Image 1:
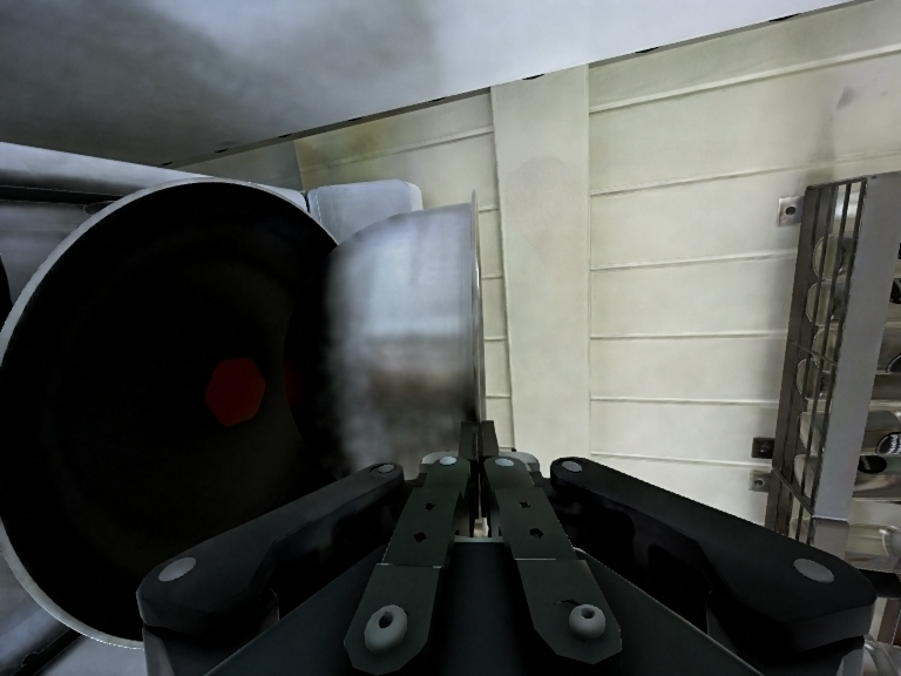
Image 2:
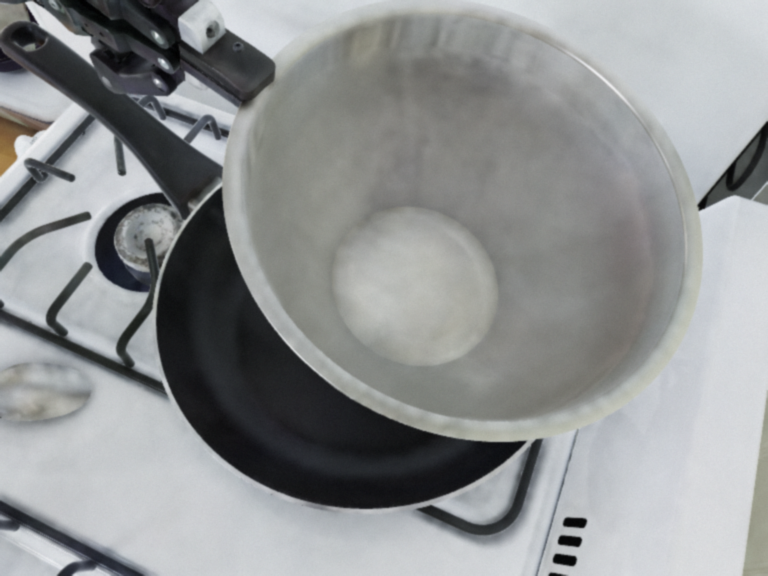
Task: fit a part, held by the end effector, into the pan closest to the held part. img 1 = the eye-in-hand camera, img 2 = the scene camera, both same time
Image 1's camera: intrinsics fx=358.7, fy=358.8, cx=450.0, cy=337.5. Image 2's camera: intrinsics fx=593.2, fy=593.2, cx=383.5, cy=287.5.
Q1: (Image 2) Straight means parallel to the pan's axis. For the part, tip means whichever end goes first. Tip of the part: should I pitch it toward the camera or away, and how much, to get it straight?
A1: Toward, 6.7°

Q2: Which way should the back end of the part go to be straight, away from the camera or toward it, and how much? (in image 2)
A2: Away from the camera, 6.7 degrees.

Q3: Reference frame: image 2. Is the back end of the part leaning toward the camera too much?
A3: Yes

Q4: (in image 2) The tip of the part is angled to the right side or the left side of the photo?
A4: It is angled to the left side.

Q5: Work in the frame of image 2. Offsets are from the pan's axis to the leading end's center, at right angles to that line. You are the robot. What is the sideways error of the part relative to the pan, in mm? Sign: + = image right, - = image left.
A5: +29.7 mm
